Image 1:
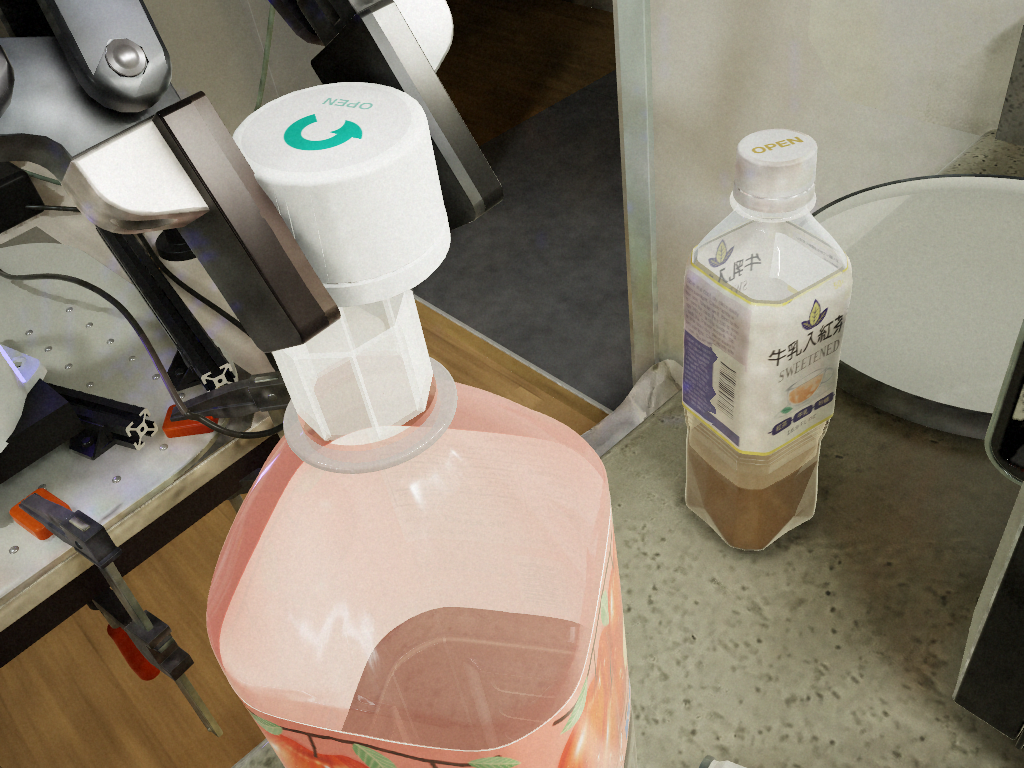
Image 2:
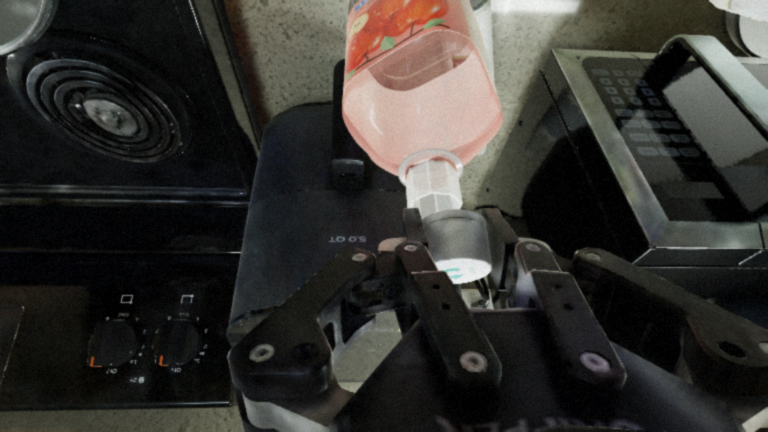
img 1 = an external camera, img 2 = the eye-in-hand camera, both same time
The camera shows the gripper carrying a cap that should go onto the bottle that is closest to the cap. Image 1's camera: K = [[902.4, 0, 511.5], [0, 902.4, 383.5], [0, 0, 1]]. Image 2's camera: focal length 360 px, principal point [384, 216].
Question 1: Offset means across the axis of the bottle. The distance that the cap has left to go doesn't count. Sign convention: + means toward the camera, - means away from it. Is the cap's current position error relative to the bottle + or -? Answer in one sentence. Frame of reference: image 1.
The error is -.

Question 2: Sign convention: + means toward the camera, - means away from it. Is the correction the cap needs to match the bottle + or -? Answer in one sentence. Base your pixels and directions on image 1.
The correction is +.

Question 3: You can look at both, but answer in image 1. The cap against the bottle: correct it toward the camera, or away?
toward the camera

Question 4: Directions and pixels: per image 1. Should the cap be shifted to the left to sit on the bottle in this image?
Yes

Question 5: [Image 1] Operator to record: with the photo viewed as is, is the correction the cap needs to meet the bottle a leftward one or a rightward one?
Leftward

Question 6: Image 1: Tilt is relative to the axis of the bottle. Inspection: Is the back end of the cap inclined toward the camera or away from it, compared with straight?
The back end is inclined 4° toward the camera.

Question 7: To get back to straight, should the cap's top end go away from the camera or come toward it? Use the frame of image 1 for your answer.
Away
